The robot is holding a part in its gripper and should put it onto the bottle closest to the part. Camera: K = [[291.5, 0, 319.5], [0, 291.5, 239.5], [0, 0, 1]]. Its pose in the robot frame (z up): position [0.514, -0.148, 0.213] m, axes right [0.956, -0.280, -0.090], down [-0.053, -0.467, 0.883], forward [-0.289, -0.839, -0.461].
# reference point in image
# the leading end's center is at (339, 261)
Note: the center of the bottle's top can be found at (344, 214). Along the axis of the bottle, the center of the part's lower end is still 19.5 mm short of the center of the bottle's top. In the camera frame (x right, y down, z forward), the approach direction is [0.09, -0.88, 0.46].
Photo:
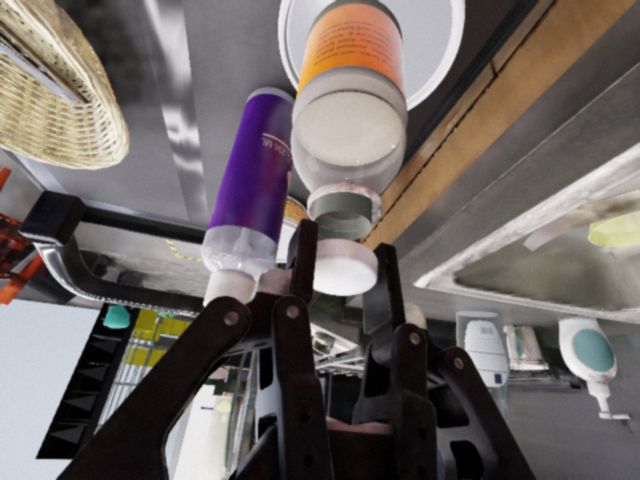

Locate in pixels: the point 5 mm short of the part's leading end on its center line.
(338, 270)

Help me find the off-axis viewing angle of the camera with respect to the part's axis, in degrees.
58.4

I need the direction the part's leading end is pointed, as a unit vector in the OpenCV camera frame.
[0.12, -0.81, 0.58]

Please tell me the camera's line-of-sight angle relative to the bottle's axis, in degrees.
57.1

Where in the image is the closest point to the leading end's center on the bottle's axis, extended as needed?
(342, 252)

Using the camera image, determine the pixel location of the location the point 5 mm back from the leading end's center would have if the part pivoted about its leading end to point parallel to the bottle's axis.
(338, 271)

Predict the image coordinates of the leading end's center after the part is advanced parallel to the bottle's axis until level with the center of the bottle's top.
(341, 224)

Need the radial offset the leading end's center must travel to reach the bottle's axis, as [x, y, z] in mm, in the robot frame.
[3.6, 9.2, 0.0]

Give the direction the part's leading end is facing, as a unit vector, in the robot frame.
[-0.01, -0.14, -0.99]

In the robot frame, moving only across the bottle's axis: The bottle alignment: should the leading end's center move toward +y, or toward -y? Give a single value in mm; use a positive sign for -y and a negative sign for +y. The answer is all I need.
-9

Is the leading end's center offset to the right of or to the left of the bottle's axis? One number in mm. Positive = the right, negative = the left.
-1

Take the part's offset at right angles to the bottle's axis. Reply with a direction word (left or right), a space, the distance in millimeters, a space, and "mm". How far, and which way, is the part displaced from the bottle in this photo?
left 1 mm

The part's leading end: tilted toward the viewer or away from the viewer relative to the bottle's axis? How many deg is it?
7.9° away

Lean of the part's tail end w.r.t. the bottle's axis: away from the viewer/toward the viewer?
toward

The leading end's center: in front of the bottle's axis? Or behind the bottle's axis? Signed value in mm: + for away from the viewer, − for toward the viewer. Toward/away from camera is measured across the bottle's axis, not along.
10

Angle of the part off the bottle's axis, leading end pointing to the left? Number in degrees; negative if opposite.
-1.2

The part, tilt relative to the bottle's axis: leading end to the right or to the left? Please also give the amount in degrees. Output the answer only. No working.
1.2° right

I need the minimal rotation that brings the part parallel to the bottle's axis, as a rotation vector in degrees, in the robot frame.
[8, -1, 0]

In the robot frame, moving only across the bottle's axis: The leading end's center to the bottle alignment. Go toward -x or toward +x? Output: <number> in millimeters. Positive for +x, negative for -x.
4
